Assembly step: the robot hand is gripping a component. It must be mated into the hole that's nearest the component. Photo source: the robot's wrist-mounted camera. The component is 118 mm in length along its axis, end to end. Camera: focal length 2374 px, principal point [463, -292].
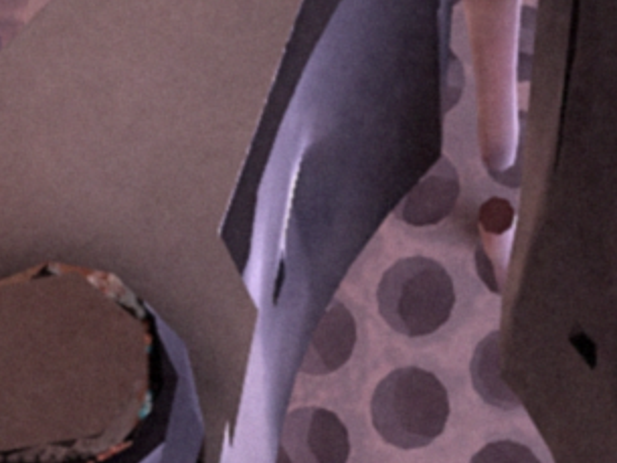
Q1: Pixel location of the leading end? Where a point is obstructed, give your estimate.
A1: [498, 153]

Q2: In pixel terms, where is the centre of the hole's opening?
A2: [518, 149]

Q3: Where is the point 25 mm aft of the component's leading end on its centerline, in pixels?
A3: [496, 112]

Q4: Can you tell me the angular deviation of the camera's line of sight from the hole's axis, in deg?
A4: 4.8

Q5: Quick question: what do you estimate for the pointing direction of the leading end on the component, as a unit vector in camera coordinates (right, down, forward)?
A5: [0.02, 0.31, 0.95]

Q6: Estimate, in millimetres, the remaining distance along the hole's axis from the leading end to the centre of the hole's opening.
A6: Hard to tell when looking along the axis: probably 12 to 38 mm. A side view would settle it.

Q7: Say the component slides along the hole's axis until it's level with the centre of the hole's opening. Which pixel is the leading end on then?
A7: [502, 173]

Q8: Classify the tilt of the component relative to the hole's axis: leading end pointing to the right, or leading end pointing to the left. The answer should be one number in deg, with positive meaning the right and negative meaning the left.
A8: -0.5

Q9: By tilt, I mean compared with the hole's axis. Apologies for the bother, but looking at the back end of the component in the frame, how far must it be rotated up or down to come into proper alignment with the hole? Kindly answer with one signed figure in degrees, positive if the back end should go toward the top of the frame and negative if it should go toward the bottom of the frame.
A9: -3.0°

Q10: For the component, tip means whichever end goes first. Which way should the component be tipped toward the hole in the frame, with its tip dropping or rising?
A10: rising

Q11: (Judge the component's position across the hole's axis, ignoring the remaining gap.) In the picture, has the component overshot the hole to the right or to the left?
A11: It has overshot to the left.

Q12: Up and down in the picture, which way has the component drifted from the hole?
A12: Down

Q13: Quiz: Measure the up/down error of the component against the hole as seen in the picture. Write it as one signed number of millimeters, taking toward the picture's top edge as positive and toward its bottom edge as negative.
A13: -2.4 mm

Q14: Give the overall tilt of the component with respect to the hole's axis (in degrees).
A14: 3.0
